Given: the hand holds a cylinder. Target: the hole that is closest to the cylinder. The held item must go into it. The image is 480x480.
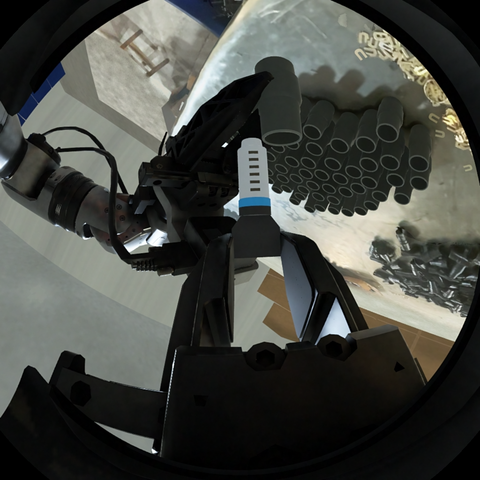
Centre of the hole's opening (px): [282, 139]
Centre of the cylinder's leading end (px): [251, 141]
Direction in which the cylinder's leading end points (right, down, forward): [-0.04, -1.00, -0.05]
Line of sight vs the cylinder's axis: 67°
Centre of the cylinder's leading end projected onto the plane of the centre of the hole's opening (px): [251, 139]
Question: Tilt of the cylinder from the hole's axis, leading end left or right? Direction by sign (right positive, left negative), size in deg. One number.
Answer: 0
